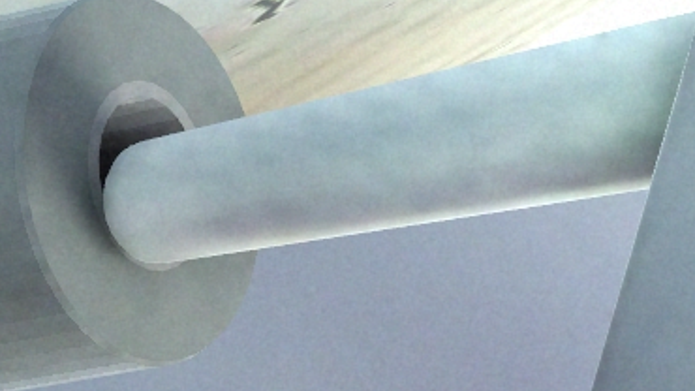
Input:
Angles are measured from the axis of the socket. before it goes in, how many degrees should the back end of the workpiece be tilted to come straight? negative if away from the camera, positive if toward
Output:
-3°

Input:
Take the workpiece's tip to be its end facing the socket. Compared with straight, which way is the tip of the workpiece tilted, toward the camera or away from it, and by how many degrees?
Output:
Away from the camera, 3°

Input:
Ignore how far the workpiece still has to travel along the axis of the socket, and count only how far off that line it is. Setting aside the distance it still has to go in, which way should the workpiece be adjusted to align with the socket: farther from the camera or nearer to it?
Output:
Farther

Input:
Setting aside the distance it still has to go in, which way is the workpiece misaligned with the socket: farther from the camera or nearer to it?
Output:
Nearer

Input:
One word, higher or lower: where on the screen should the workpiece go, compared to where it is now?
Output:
higher

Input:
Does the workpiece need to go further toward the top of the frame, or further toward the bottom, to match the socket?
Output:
Further toward the top

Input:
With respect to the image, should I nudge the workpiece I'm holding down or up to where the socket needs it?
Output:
up
